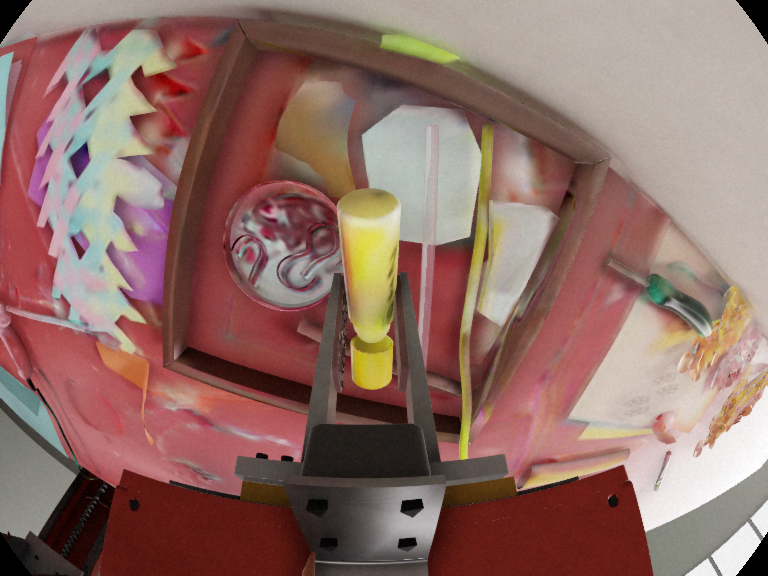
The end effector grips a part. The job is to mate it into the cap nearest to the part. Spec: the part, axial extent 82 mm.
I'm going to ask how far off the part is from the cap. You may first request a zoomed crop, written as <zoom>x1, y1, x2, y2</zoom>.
<zoom>300, 190, 470, 360</zoom>
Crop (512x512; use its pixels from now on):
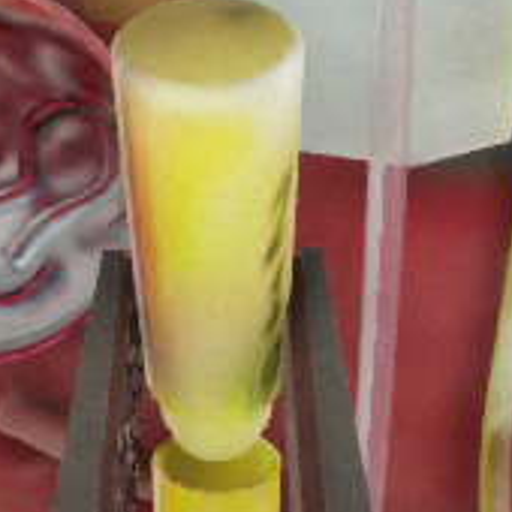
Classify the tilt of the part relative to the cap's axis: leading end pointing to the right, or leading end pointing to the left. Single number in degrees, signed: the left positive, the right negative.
-1.2
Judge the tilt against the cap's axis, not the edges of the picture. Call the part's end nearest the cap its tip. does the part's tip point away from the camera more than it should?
yes
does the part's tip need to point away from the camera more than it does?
no
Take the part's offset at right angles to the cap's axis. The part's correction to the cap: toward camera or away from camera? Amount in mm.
Toward camera, 1.7 mm.
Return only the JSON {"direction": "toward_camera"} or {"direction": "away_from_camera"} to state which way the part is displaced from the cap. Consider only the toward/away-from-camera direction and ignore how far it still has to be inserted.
{"direction": "away_from_camera"}
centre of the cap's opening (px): [216, 459]
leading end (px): [216, 422]
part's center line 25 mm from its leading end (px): [214, 335]
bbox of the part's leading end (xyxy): [170, 385, 263, 461]
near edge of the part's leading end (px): [217, 461]
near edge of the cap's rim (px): [216, 491]
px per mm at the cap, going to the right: 5.3
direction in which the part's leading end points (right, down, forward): [-0.01, 0.67, 0.74]
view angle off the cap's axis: 58.3°
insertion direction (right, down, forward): [-0.02, 0.93, 0.37]
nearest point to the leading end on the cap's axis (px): [216, 426]
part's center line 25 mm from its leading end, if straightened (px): [217, 297]
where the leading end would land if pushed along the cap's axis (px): [216, 455]
